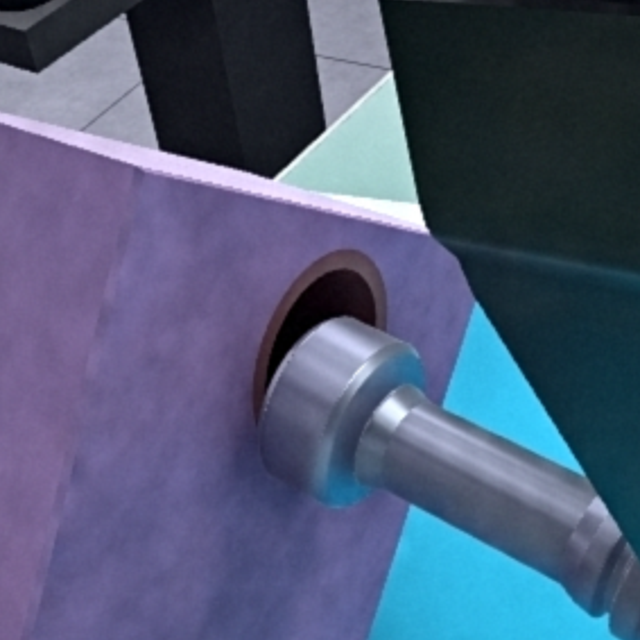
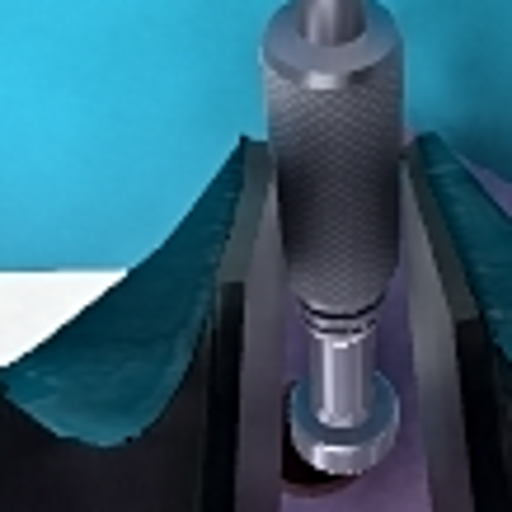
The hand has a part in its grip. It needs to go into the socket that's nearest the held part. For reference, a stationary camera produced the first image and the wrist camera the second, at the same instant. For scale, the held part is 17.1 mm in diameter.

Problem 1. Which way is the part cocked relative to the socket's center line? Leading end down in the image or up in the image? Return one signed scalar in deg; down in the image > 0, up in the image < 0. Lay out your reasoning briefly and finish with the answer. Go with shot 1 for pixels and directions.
Leading end at (307, 395)
30 mm back along its center line: (576, 532)
If it were straight, that would be at (578, 505)
The difference has a component of 26.2 px down in the image
At about 11.61 px/mm, that's 26.2 / 11.61 = 2.3 mm
Its rear end leans asin(2.3 / 30) = 4° that way, so its leading end points up in the image
Answer: -4
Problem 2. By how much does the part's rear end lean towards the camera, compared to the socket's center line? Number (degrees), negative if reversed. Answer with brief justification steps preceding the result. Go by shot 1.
If it were straight, the part would be seen about 57° from end-on
It's seen about 62° from end-on
Its rear end leans 62 - 57 = 5° away from the camera, so its leading end points towards the camera
Answer: -5
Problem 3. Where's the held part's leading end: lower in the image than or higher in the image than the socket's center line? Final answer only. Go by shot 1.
lower
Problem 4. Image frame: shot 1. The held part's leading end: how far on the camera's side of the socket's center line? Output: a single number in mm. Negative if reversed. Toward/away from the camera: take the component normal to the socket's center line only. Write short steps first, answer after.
Shot 1: leading end at (307, 395), socket at (322, 356)
Shot 2: leading end at (343, 430), socket at (310, 436)
Let g be the gap along the axis, d the offset away from shot 1's camera, and s the offset downward in shot 1
s ≈ 4.1 mm
In shot 1 it looks 0.0 mm out along the axis: 0.84 g + 0.54 d - 0.01 s = 0.0
In shot 2 it looks 5.6 mm across the axis (right is positive): -0.6 d + 0.8 s = 5.6
Solving: g = 2.5 mm, d = -3.9 mm
Answer: 3.9
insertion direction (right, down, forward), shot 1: [-0.74, -0.38, 0.56]
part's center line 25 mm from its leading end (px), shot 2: (341, 343)
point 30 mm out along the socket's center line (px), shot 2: (303, 352)
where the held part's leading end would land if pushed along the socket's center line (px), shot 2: (344, 436)
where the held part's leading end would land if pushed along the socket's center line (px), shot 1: (287, 387)
